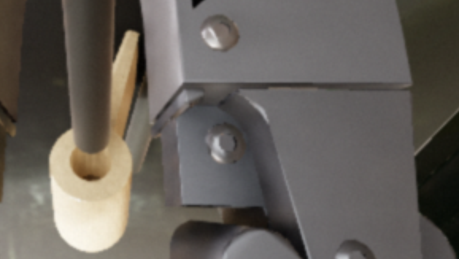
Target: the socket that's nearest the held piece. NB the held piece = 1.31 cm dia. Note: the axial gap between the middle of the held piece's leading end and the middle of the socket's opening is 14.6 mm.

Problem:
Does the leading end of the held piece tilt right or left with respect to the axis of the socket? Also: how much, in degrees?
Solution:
right, 1°
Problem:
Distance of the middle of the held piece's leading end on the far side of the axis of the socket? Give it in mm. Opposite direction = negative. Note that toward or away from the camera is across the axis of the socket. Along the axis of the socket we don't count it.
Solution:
0.2
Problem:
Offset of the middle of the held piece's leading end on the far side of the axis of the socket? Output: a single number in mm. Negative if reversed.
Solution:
0.2
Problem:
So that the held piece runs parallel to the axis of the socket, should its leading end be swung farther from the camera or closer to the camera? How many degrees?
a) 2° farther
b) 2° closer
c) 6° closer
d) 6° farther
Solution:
c
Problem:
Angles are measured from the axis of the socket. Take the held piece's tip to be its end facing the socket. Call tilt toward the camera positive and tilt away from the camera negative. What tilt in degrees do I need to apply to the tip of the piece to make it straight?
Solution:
+6°
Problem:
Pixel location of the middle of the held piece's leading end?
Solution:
(91, 138)
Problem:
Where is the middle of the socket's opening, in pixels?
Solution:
(90, 160)
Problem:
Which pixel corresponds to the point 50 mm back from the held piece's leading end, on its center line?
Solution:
(89, 56)
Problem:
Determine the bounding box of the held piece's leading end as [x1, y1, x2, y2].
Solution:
[73, 121, 109, 155]
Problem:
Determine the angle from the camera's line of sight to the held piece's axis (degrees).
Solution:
26°
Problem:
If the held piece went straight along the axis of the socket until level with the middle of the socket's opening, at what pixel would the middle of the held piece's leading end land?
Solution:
(91, 160)
